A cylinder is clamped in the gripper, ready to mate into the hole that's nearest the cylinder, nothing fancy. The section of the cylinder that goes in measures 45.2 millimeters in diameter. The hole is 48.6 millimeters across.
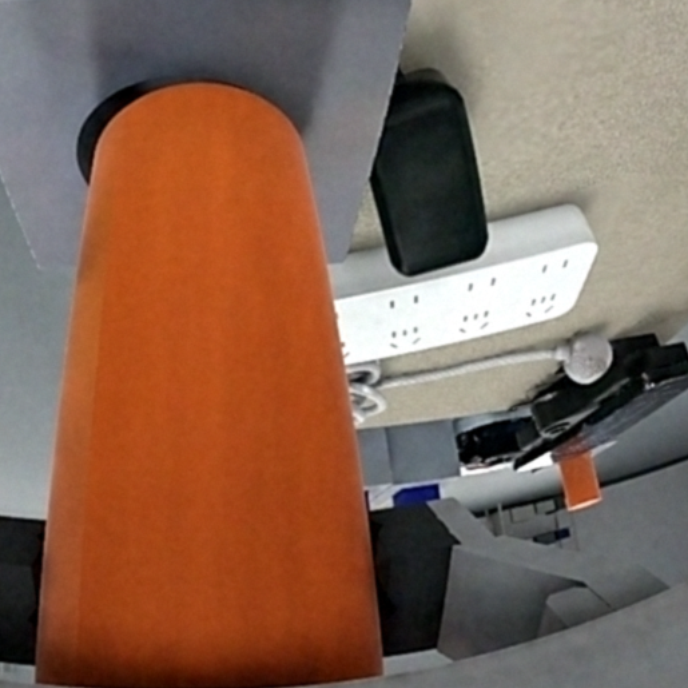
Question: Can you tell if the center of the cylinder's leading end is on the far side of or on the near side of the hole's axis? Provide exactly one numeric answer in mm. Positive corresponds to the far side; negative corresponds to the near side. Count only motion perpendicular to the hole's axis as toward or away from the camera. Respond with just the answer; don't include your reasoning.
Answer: -4.4
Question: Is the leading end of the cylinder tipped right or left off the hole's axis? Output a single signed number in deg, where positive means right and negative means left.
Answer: 0
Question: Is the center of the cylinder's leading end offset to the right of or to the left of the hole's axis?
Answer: right
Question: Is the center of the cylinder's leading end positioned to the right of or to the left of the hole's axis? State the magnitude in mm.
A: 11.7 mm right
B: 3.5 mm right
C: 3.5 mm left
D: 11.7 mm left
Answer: B
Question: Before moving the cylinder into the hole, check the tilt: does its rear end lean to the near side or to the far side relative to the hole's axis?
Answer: near side
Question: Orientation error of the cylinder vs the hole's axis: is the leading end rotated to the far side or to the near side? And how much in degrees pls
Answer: far side, 4 degrees
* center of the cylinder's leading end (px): [199, 167]
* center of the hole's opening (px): [183, 159]
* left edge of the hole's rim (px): [76, 161]
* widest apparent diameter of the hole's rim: 214 px
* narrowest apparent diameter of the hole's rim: 150 px
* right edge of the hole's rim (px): [291, 158]
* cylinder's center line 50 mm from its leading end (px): [204, 379]
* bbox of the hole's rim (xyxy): [78, 74, 291, 225]
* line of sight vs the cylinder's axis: 43 degrees
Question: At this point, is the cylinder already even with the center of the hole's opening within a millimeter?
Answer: no
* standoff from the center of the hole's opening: 6.7 mm
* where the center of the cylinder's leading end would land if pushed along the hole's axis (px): [199, 146]
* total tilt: 4 degrees
